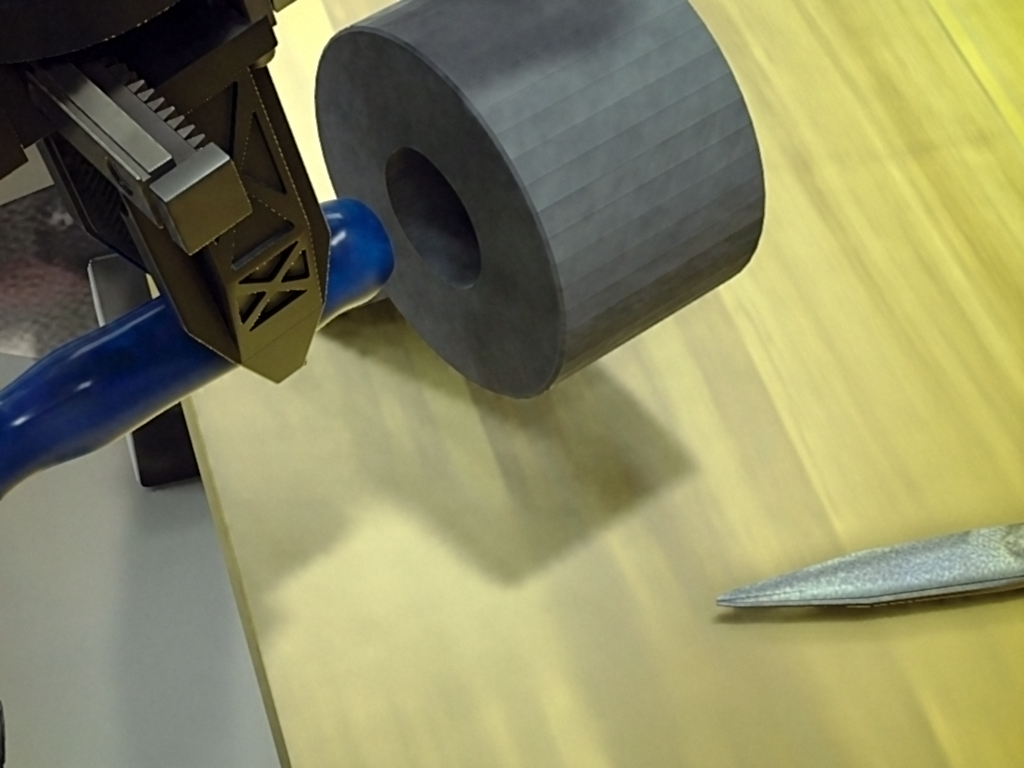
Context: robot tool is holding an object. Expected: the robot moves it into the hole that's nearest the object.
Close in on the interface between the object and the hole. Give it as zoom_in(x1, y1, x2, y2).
zoom_in(0, 0, 540, 540)
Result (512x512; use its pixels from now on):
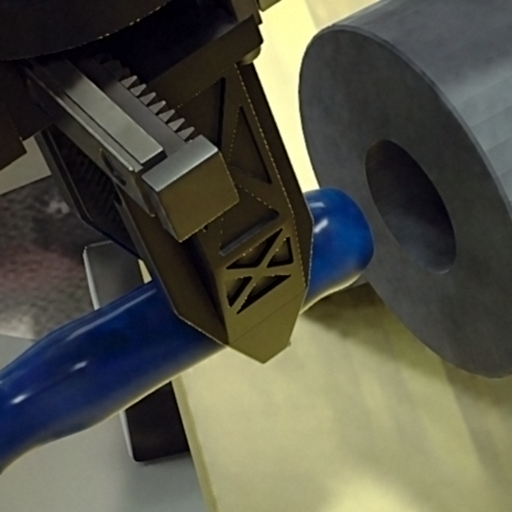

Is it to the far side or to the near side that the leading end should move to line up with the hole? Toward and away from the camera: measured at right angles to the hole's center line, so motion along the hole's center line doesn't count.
Far side

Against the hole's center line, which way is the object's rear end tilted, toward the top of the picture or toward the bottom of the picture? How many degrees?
0°
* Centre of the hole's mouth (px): (410, 207)
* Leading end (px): (353, 222)
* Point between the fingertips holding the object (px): (212, 321)
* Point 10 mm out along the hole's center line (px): (366, 231)
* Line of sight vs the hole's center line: 65°

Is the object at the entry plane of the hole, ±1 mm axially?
No
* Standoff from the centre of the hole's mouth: 1.26 cm
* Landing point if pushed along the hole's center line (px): (407, 192)
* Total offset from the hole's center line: 0.34 cm
